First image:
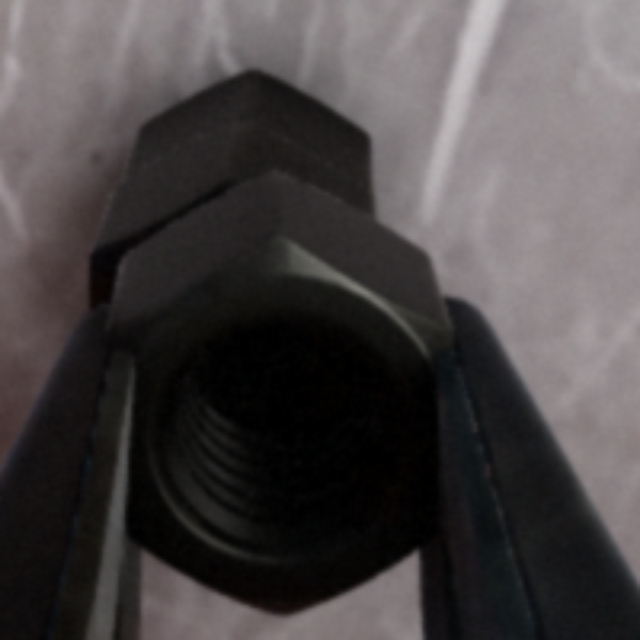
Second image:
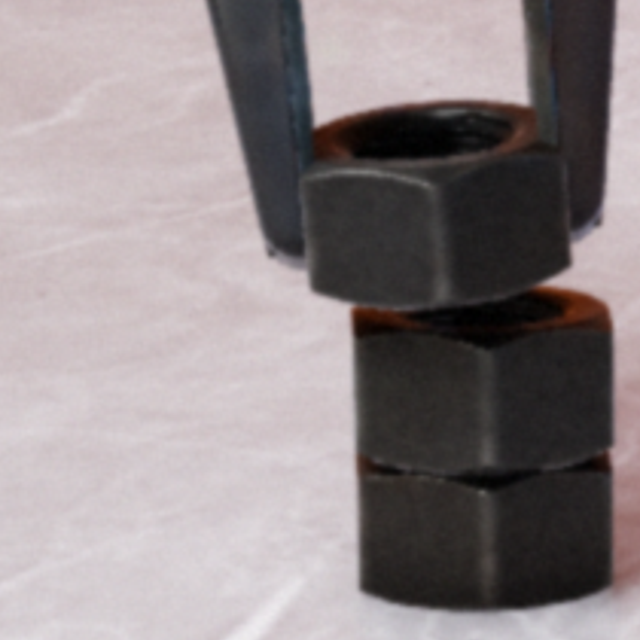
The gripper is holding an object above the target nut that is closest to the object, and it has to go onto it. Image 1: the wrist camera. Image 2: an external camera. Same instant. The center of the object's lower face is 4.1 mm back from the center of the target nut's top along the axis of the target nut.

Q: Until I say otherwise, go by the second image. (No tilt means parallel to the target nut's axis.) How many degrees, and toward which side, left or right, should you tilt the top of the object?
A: 4 degrees, right
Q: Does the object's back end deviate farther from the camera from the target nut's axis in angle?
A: No
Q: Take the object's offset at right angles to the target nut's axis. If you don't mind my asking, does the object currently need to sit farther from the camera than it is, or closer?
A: farther
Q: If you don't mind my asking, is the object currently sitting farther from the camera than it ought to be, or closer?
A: closer
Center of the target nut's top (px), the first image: [232, 343]
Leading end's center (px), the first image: [276, 335]
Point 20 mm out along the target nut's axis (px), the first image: [204, 535]
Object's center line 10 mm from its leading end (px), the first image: [279, 412]
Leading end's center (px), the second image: [439, 271]
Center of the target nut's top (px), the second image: [480, 307]
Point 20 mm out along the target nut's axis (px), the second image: [477, 90]
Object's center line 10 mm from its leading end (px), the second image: [429, 164]
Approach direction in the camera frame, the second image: [0.01, 0.98, 0.19]
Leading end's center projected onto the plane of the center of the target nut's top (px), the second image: [439, 316]
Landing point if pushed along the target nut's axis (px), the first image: [279, 302]
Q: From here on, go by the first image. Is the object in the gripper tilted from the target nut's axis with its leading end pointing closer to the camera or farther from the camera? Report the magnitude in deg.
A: Farther, 6 degrees
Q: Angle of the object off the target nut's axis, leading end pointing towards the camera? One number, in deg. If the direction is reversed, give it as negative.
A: -6
